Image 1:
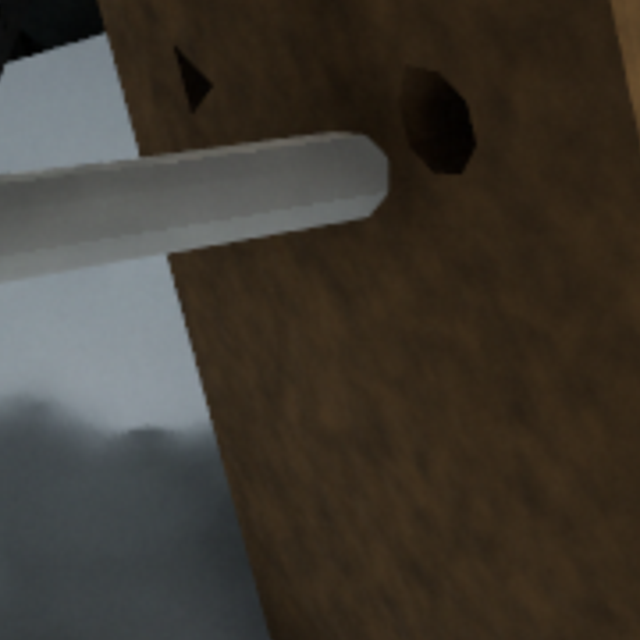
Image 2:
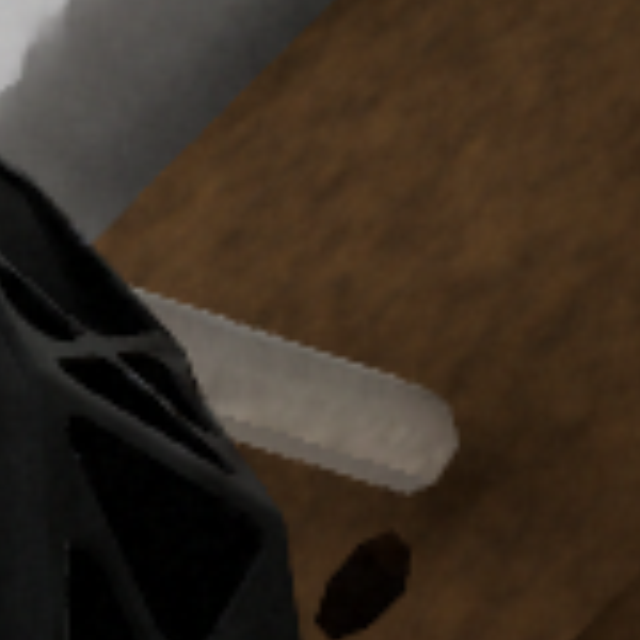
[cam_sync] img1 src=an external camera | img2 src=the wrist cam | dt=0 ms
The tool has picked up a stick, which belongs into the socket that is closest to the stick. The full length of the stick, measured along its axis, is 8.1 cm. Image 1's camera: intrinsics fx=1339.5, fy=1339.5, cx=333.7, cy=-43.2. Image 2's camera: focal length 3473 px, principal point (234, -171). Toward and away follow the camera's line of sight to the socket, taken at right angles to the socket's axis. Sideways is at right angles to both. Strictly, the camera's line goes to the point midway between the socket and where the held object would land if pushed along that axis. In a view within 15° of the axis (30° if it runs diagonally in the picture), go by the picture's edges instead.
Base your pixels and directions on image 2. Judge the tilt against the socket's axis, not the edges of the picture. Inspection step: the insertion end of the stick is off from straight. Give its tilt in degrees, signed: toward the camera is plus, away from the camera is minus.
-18°
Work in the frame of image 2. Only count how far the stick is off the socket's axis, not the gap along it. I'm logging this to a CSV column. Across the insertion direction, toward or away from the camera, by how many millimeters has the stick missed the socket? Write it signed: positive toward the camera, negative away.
-4.0
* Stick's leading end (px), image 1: (352, 176)
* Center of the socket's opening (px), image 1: (435, 122)
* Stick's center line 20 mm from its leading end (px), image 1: (153, 203)
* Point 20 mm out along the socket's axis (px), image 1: (183, 235)
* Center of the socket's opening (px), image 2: (363, 585)
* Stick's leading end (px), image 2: (419, 441)
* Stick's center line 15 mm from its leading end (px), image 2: (266, 391)
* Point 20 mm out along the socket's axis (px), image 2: (169, 401)
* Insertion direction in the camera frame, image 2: [0.63, 0.67, 0.39]
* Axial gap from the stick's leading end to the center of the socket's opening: 1.9 mm
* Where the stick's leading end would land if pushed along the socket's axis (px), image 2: (436, 458)
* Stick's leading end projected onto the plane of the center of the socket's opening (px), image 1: (373, 166)
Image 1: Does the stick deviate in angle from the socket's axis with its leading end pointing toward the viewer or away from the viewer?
Away
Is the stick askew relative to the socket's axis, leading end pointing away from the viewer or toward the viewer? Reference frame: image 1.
Away
